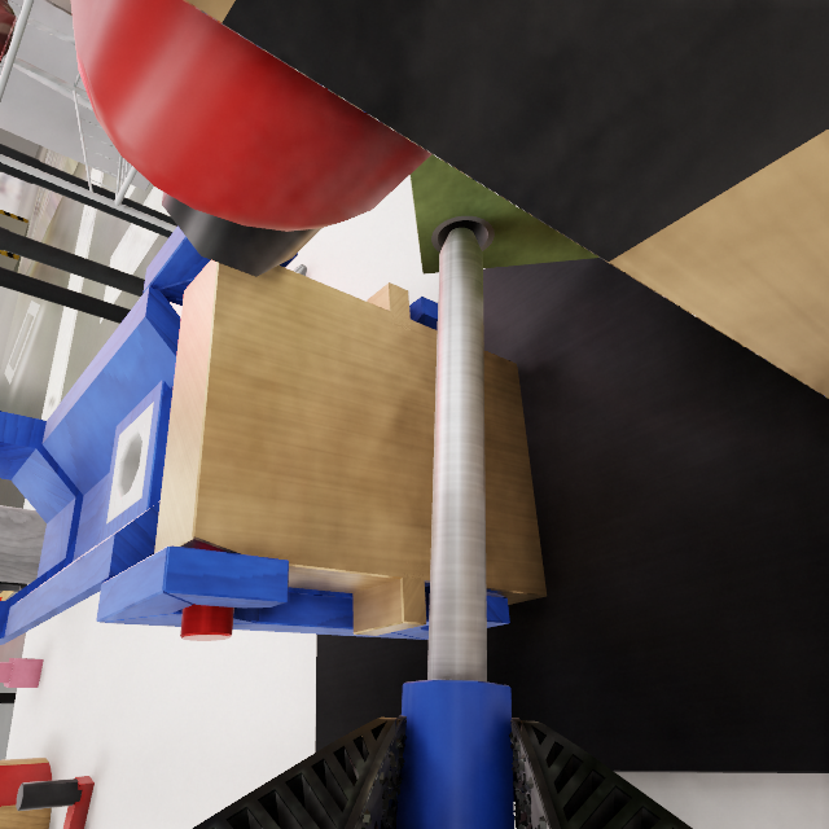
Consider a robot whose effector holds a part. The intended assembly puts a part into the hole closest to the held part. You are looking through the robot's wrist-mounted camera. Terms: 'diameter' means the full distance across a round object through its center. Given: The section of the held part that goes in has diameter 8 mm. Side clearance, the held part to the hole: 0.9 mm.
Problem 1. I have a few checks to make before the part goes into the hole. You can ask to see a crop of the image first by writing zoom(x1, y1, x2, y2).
zoom(360, 140, 570, 350)
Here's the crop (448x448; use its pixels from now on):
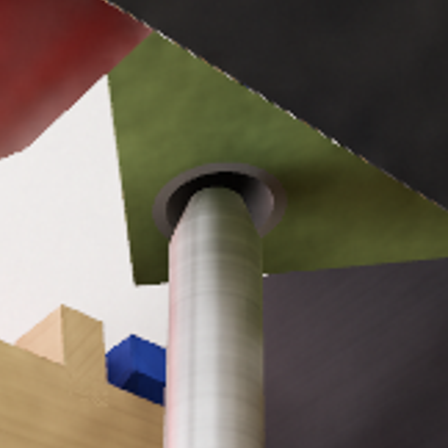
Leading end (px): (216, 204)
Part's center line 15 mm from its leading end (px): (214, 341)
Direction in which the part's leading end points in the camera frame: [0.04, -0.88, 0.47]
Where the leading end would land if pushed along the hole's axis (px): (213, 180)
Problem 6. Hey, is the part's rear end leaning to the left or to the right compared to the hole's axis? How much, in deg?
4.5° left
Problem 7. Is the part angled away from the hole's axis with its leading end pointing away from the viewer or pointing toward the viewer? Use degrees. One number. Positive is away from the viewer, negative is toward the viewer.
3.7
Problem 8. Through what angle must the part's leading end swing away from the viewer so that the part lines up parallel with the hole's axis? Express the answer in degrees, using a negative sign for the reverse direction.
-3.7
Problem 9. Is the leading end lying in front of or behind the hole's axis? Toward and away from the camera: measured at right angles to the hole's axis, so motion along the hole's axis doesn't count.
In front
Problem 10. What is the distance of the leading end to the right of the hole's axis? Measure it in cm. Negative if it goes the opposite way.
-0.03
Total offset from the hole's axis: 0.39 cm
